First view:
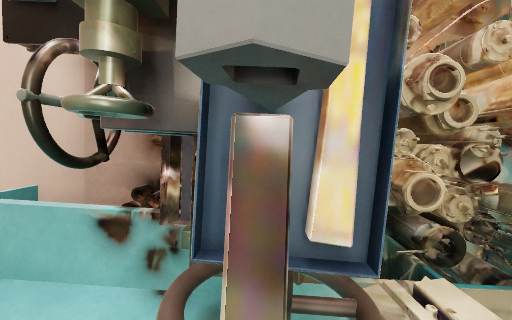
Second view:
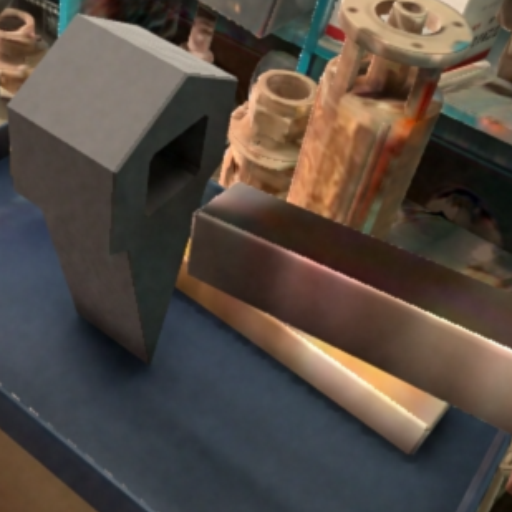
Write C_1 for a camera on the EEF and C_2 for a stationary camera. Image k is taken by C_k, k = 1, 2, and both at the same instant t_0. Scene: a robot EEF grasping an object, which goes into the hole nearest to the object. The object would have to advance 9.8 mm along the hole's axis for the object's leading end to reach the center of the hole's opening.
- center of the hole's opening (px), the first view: (262, 76)
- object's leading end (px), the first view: (260, 118)
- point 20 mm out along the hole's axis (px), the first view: (257, 154)
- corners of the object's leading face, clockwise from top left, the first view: (231, 109), (294, 114), (283, 125), (232, 122)
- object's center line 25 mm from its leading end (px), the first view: (255, 203)
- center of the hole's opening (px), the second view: (176, 166)
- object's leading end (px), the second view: (209, 225)
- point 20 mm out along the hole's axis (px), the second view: (262, 217)
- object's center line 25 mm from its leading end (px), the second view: (323, 278)
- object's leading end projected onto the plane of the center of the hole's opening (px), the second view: (169, 201)
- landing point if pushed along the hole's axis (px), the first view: (262, 84)
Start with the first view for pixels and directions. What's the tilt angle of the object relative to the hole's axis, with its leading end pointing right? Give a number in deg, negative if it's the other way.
-1
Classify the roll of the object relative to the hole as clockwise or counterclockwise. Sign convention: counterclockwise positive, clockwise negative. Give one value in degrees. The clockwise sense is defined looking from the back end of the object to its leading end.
-11
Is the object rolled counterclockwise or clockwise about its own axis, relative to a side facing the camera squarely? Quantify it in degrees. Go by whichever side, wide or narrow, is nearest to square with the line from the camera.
6° clockwise
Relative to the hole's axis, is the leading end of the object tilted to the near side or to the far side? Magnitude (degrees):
8° to the far side
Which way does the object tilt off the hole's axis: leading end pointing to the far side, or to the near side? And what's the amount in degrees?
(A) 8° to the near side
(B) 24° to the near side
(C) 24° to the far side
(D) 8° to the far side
D
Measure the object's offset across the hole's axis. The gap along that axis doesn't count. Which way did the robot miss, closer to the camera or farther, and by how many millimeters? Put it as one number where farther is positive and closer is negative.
+9.1 mm
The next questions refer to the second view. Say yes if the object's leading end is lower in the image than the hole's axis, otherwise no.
yes
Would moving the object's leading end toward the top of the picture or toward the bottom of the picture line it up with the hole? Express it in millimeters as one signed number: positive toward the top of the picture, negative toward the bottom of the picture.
6.6
